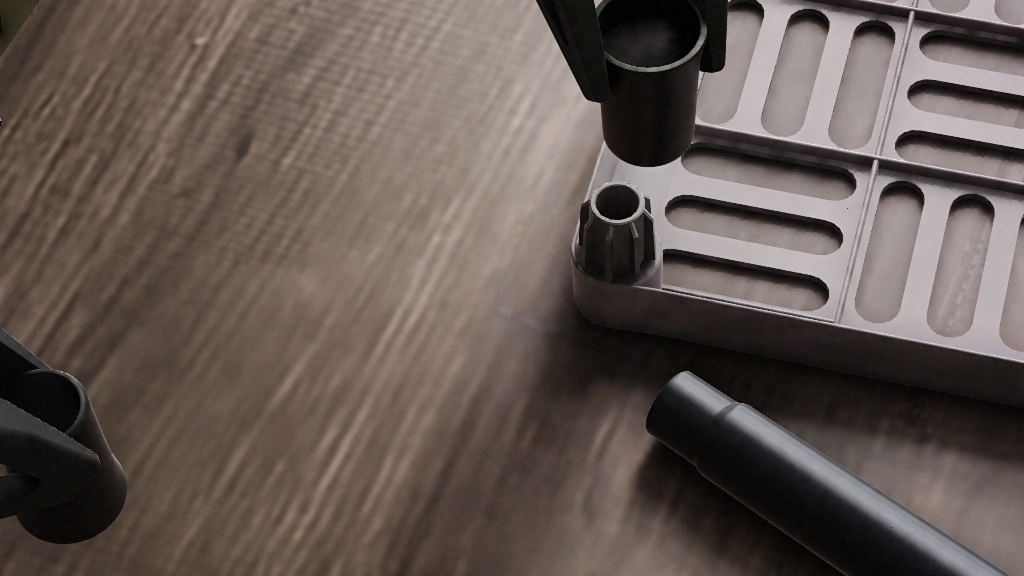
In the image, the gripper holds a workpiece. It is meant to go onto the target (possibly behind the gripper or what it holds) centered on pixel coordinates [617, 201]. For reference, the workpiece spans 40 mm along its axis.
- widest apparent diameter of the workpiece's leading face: 91 px
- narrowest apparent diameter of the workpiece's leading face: 71 px
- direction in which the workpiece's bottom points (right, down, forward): [0.04, 0.58, 0.81]
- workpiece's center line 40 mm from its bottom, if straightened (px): (650, 24)

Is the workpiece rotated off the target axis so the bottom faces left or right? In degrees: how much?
right, 1°
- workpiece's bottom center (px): (648, 134)
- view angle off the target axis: 38°
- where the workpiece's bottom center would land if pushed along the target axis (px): (647, 210)

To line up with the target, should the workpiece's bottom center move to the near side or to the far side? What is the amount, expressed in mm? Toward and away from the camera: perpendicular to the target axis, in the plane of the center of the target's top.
far side, 2.6 mm

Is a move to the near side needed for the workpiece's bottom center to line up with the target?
no
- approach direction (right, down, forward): [0.03, 0.60, 0.80]

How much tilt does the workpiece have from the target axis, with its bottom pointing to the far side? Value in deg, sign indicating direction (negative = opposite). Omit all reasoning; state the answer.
+1
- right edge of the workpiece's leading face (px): (694, 134)
